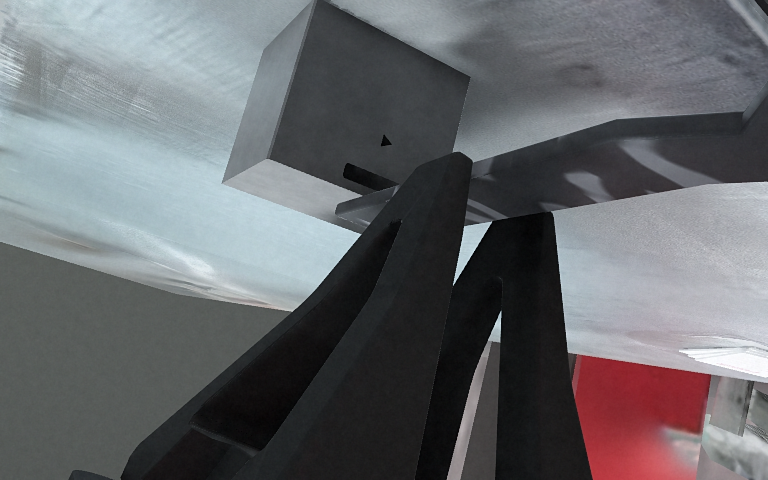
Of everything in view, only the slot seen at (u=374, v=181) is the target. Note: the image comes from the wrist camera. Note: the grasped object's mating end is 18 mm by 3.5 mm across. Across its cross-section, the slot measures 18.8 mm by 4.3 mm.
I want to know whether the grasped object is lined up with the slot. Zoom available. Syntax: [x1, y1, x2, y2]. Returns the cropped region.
[260, 100, 550, 390]
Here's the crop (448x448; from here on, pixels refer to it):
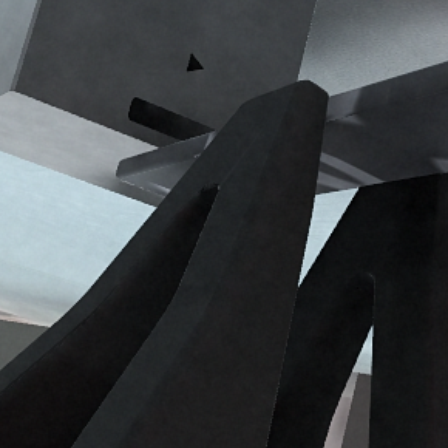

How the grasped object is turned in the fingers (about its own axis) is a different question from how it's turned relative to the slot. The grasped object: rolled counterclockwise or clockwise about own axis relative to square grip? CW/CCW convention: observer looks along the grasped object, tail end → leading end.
Counterclockwise

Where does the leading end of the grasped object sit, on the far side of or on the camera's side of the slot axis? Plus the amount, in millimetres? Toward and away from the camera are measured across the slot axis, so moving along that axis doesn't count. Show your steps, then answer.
Leading end at [165, 187], slot at [177, 126]
Gap along the axis ≈ 5.5 mm
Pushed straight in, it lands at [150, 190]
Its miss has a component of 41.8 px towards the camera
Scale that way ≈ 5.19 px/mm
Offset = 41.8 / 5.19 = 8.1 mm
Answer: 8.1 mm to the camera's side

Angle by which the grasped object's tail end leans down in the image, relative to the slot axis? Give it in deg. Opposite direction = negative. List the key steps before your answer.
Leading end at [165, 187]
50 mm back along its center line: [344, 145]
If it were straight, that would be at [347, 150]
The difference has a component of 5.4 px up in the image
At about 8.17 px/mm, that's 5.4 / 8.17 = 0.7 mm
Its tail end leans asin(0.7 / 50) = 1° that way, so its leading end points down in the image
Answer: -1

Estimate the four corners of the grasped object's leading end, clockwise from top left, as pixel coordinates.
[120, 157], [213, 195], [208, 215], [114, 177]

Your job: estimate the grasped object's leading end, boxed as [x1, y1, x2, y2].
[114, 157, 213, 215]
